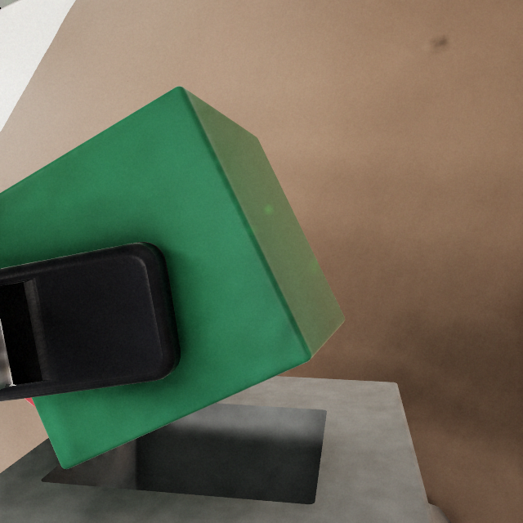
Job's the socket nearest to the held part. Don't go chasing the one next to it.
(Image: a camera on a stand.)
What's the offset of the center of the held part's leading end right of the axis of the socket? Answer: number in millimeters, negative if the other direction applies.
3.9

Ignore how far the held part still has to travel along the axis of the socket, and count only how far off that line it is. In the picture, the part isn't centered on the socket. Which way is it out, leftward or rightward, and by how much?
Rightward, 3.9 mm
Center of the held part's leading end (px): [225, 385]
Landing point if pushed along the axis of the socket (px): [224, 458]

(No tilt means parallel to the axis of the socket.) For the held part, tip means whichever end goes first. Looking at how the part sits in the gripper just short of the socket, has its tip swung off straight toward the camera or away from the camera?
Its tip has swung 12° toward the camera.

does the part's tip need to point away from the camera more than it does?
yes
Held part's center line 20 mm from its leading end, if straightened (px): [226, 286]
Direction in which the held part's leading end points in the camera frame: [0.43, 0.90, -0.08]

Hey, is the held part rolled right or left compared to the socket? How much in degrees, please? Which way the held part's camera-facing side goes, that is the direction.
5° left
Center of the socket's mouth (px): [206, 440]
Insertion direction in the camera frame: [-0.01, 1.00, 0.08]
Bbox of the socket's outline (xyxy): [38, 398, 327, 504]

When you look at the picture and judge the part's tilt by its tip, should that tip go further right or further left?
The tip should go further left.

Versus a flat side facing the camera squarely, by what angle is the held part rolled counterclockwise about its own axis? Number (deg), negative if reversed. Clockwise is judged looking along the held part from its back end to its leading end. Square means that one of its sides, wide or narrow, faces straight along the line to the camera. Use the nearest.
-22
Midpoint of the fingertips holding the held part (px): [229, 287]
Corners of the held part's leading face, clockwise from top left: [60, 473], [171, 401], [347, 320], [312, 360]
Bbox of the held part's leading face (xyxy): [60, 320, 347, 473]

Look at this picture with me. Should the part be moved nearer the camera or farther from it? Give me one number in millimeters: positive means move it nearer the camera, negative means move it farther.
-10.2 mm
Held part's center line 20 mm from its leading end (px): [183, 295]
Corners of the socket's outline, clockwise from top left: [38, 481], [136, 398], [327, 409], [314, 504]
